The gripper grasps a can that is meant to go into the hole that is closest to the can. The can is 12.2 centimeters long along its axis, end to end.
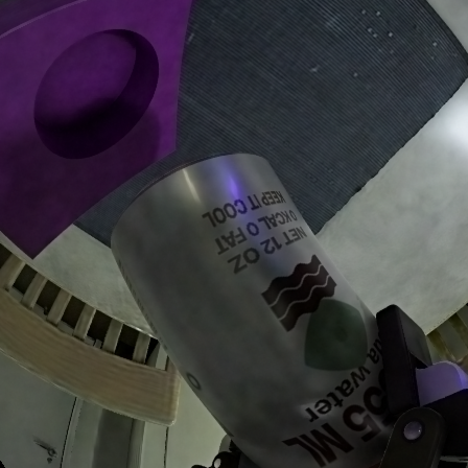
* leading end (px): [185, 200]
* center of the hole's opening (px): [99, 99]
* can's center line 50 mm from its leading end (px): [258, 317]
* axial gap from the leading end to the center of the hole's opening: 76.3 mm
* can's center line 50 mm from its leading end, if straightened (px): [282, 295]
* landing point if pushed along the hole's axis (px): [101, 98]
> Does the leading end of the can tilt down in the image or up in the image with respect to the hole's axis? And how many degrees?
up, 13.2°
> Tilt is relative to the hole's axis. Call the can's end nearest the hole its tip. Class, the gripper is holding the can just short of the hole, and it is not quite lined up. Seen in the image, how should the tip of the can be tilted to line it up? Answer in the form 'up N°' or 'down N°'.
down 13.2°
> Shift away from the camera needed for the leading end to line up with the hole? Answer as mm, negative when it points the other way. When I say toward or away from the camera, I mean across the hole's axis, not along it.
-0.7
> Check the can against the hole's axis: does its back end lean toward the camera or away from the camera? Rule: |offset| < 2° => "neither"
toward
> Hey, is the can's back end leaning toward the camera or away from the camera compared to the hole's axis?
toward
